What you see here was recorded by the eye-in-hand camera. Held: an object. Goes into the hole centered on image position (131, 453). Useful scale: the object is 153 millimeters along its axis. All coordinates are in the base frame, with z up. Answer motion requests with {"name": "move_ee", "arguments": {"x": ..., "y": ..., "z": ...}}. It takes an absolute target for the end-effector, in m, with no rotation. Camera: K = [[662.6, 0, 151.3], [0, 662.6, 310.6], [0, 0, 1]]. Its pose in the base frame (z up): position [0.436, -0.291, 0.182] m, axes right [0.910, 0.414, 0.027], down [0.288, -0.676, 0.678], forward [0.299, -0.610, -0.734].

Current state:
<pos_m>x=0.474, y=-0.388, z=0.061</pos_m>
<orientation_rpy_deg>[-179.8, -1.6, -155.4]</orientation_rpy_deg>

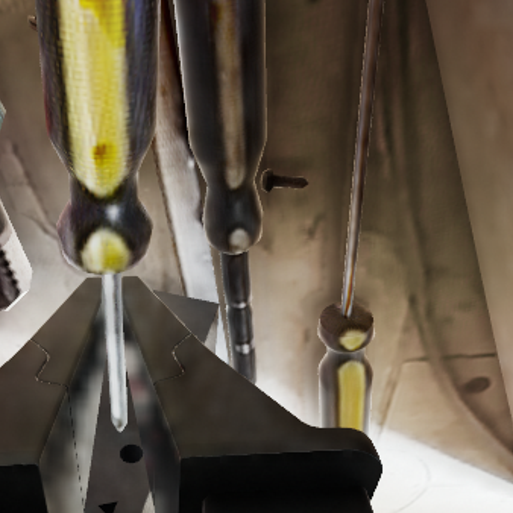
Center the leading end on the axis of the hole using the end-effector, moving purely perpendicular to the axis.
{"name": "move_ee", "arguments": {"x": 0.477, "y": -0.387, "z": 0.069}}
